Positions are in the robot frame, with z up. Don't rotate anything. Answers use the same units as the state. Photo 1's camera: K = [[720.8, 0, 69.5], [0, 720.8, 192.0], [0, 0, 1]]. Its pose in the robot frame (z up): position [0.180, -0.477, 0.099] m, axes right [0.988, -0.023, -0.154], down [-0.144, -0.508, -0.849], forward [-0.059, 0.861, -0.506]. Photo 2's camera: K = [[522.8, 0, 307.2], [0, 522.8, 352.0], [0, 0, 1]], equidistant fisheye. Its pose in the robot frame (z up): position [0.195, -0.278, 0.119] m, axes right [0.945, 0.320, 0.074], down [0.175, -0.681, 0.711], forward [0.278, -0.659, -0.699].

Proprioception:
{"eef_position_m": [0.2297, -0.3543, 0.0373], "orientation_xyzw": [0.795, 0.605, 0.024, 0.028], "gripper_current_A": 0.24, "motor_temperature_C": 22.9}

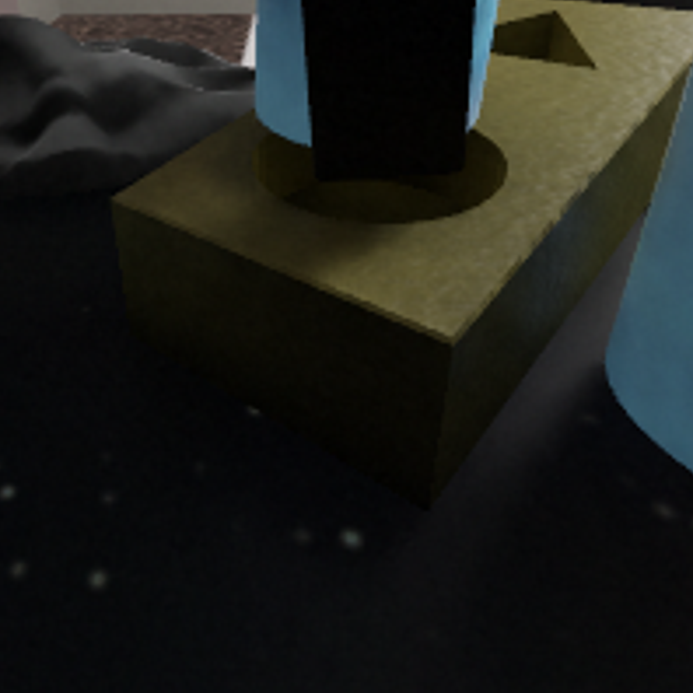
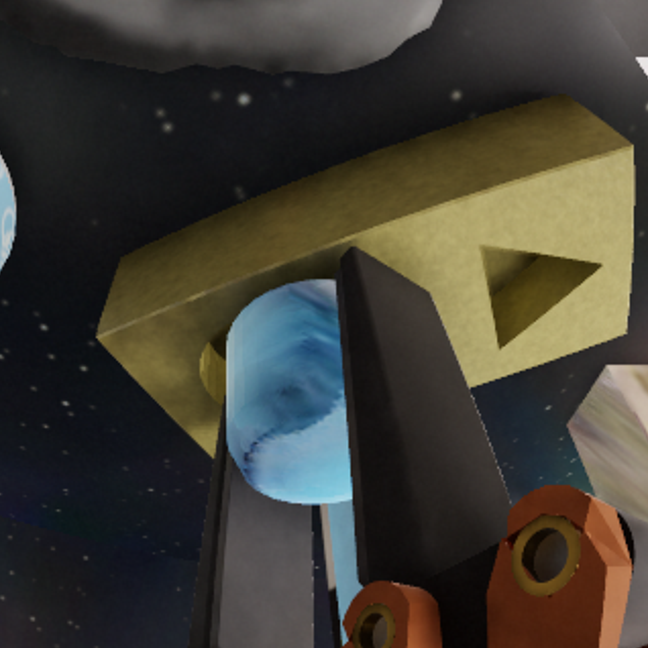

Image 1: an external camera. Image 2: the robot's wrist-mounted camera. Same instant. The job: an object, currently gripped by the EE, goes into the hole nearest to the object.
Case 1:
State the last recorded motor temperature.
22.9 C
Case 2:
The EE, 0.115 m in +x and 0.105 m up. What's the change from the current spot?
[0.1150, 0.0000, 0.1050]
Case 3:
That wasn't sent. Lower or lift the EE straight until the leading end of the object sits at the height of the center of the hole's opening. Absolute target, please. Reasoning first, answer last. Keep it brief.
Now at [0.2297, -0.3543, 0.0373]
Move by [0.0000, 0.0000, -0.0040]
x: 0.2297 + 0.0000 = 0.2297
y: -0.3543 + 0.0000 = -0.3543
z: 0.0373 - 0.0040 = 0.0333
So: [0.2297, -0.3543, 0.0333]
